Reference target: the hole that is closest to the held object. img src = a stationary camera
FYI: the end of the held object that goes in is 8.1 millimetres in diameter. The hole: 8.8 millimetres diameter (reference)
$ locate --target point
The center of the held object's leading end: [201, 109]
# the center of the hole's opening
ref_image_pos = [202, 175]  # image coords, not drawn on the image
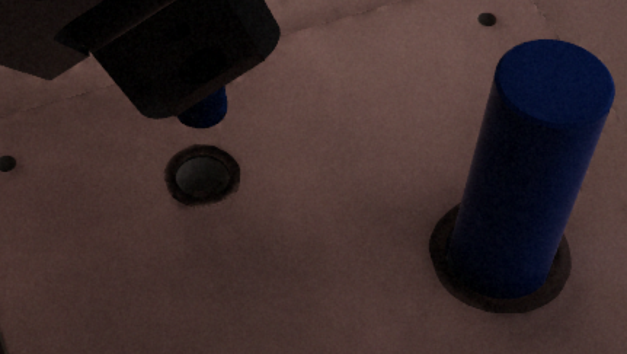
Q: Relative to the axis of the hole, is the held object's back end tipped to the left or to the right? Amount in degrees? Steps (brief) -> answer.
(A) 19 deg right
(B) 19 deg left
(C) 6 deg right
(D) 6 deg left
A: Lower end at [201, 109]
10 mm back along its center line: [194, 67]
If it were straight, that would be at [201, 65]
The difference has a component of 7.4 px to the left
At about 6.76 px/mm, that's 7.4 / 6.76 = 1.1 mm
Its back end leans asin(1.1 / 10) = 6° that way, so its lower end points to the right
So: D
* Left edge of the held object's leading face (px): [175, 111]
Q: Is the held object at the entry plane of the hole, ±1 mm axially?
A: No
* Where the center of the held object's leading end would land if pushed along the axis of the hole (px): [202, 173]
